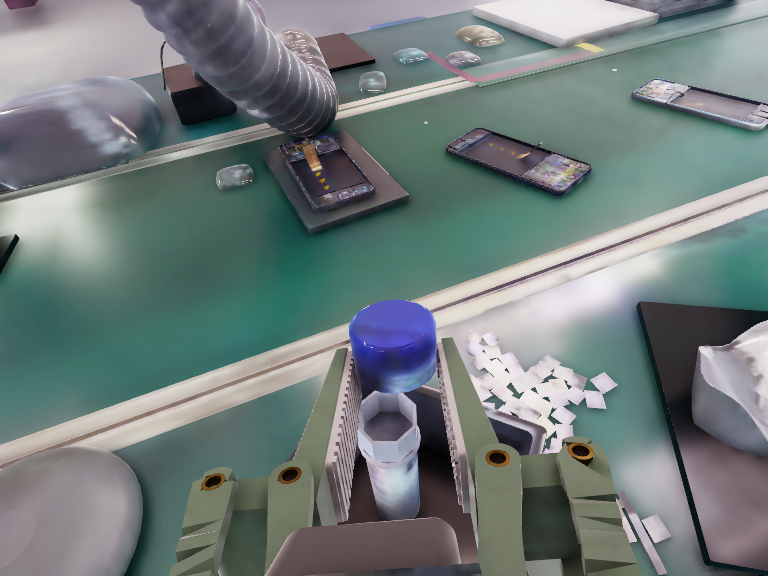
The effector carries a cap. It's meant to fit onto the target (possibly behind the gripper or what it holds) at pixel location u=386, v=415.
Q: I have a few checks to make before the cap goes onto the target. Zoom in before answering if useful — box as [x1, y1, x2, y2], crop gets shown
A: [280, 270, 500, 490]
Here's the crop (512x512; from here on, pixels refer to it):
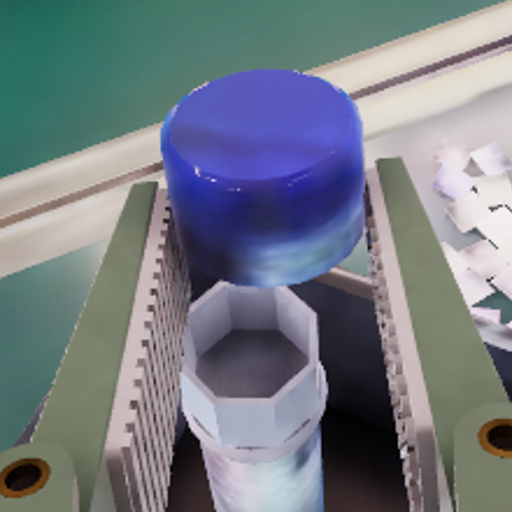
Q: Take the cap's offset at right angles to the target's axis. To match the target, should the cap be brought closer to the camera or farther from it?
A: Closer
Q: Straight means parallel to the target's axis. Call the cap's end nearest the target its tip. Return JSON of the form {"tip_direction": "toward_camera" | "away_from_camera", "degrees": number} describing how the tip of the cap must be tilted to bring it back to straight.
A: {"tip_direction": "away_from_camera", "degrees": 12}
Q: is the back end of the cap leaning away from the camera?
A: yes
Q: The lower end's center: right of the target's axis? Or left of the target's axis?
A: right
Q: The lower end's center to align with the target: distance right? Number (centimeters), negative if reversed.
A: -0.68
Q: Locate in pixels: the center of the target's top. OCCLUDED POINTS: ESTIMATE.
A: x=247, y=339
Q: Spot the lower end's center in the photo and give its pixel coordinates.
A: x=269, y=216
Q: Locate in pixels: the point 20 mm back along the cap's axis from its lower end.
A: x=260, y=128
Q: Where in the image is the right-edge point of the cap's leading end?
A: x=365, y=205
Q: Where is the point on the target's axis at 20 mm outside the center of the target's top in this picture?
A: x=239, y=282
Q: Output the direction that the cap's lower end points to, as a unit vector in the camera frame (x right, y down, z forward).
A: [0.09, 0.84, 0.54]
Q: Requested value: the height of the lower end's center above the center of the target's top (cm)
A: 2.94 cm
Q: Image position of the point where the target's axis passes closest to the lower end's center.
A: x=235, y=253
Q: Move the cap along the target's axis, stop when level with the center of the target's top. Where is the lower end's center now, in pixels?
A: x=277, y=304
